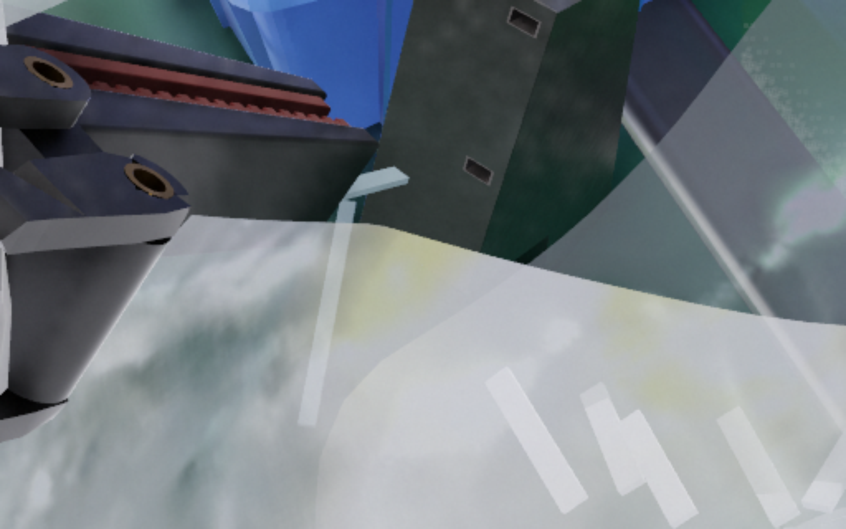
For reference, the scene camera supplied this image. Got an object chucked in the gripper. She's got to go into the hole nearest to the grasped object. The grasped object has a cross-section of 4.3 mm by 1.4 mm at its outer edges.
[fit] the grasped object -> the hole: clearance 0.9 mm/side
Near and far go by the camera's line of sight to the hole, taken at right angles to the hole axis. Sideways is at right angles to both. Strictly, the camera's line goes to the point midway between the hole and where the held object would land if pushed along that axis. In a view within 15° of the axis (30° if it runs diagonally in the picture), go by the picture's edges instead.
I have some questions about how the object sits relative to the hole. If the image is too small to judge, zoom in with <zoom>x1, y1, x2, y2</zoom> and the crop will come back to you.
<zoom>340, 40, 540, 240</zoom>
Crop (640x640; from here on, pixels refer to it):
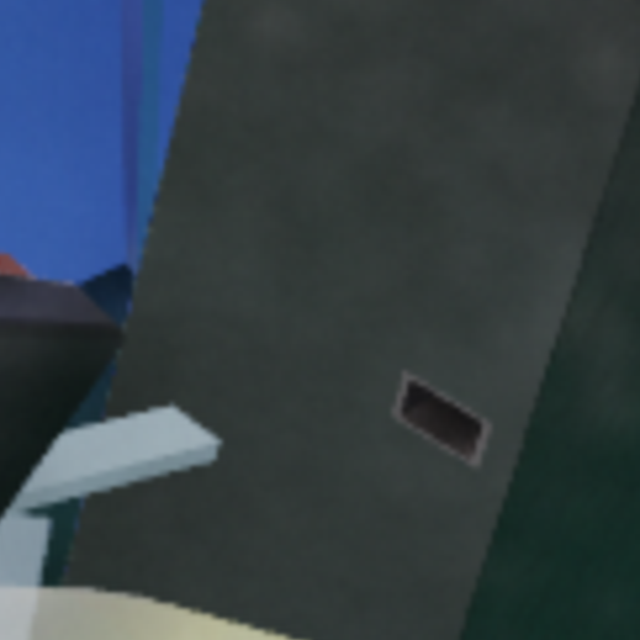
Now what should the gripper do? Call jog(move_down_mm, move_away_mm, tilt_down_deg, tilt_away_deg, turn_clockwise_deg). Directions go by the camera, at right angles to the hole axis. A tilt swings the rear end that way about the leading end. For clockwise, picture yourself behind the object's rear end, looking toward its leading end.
jog(7.5, -0.1, 10, 6, -1)
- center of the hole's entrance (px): (441, 419)
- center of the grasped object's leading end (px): (192, 433)
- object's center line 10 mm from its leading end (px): (90, 458)
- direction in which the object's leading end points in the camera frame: [0.61, -0.21, 0.77]
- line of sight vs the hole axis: 41°
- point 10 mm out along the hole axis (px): (354, 473)
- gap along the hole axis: 21 mm
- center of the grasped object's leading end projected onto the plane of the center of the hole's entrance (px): (381, 322)
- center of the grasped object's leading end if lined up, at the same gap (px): (255, 535)
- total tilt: 11°
